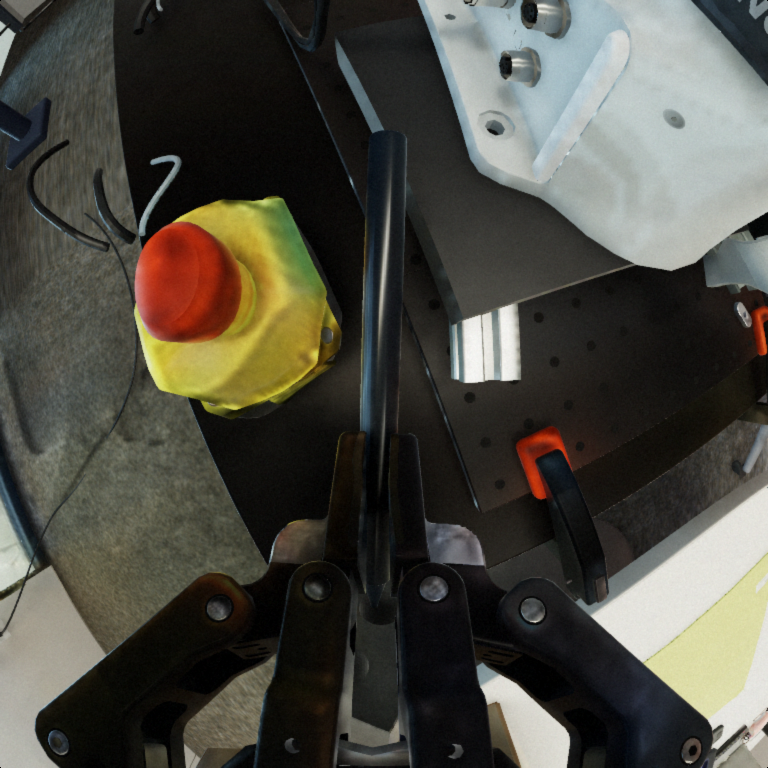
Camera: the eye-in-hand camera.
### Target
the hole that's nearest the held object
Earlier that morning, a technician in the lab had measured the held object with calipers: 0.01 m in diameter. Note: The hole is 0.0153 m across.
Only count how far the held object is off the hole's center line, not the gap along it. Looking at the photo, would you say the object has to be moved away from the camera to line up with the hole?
Yes
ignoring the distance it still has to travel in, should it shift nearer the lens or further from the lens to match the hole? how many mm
further from the lens, 1.8 mm
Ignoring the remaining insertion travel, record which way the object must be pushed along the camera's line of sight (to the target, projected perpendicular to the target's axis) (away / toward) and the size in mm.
Away, 1.8 mm
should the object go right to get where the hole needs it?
yes
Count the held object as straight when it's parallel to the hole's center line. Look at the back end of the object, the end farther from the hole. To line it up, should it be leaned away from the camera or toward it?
Toward it
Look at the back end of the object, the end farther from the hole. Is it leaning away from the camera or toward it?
Away
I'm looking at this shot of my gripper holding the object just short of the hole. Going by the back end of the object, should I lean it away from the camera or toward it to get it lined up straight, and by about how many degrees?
Toward the camera, 9.6°
